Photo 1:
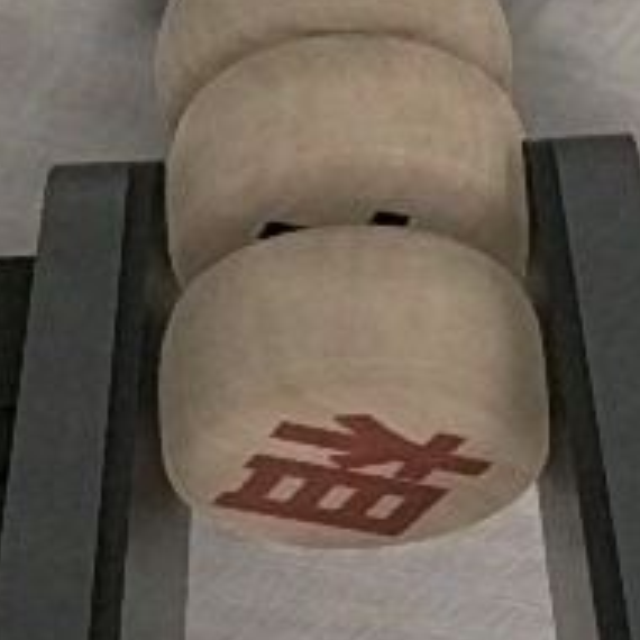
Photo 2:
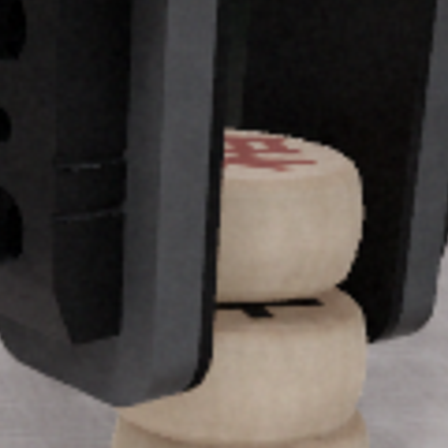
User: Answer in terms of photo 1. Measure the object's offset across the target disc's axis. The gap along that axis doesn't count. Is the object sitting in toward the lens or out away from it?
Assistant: out
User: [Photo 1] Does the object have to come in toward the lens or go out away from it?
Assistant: in
